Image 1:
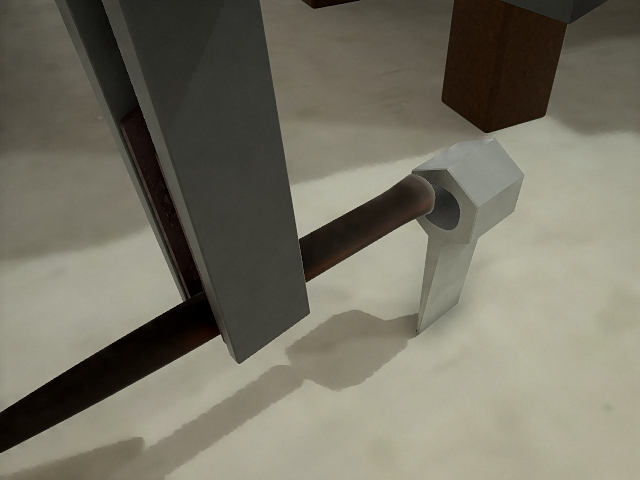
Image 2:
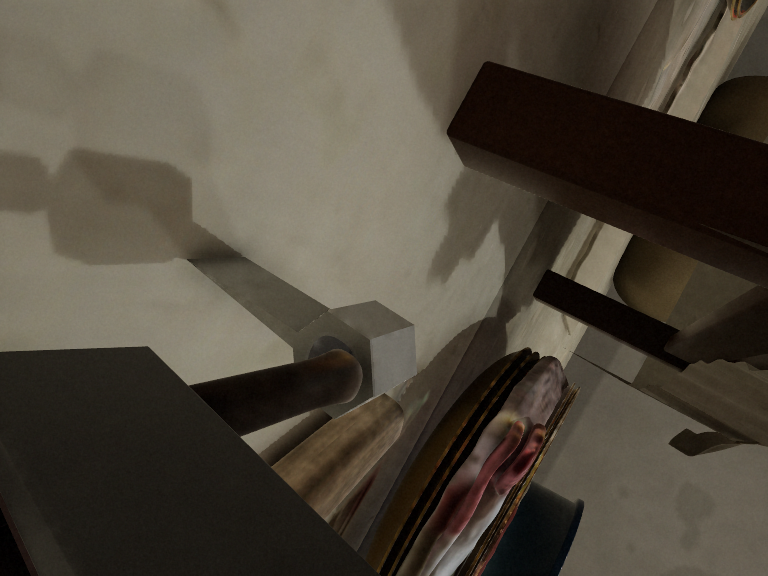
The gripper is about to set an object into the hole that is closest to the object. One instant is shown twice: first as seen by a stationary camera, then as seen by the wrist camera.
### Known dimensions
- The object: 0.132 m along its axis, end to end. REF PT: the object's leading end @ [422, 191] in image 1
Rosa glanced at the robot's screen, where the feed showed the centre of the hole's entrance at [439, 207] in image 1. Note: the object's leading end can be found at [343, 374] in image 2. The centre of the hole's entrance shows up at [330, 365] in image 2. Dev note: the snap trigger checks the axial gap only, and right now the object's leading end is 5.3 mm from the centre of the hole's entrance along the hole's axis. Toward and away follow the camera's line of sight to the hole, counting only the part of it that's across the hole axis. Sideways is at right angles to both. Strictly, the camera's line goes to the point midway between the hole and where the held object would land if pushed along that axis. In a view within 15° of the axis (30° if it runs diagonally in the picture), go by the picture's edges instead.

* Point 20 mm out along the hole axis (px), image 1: [392, 238]
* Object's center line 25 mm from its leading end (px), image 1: [354, 230]
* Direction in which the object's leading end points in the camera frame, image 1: [0.76, -0.43, 0.48]
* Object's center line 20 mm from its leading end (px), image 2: [283, 392]
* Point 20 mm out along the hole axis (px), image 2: [273, 386]
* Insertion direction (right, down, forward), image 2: [0.49, -0.08, 0.87]
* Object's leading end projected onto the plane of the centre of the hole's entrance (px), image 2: [356, 369]
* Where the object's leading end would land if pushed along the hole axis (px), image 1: [434, 184]

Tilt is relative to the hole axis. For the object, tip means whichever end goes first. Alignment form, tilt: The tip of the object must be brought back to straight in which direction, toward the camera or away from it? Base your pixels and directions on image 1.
The tip must be brought back 3° away from the camera.

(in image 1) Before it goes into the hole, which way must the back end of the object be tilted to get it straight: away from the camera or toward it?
The back end must be tilted 3° toward the camera.

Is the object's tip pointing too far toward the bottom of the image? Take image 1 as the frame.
Yes

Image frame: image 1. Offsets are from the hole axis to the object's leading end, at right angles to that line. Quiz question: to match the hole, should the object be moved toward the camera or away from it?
Away from it

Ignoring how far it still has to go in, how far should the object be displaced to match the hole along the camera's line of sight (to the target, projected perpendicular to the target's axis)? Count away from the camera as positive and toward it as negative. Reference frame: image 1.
+3.4 mm

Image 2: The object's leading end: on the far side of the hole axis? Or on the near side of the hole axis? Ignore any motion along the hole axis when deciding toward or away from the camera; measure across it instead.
Near side

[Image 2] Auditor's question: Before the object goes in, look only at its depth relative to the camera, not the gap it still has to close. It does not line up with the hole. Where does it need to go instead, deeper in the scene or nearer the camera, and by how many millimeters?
Deeper in the scene, 6.4 mm

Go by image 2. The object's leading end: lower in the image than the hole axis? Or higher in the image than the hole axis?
Lower
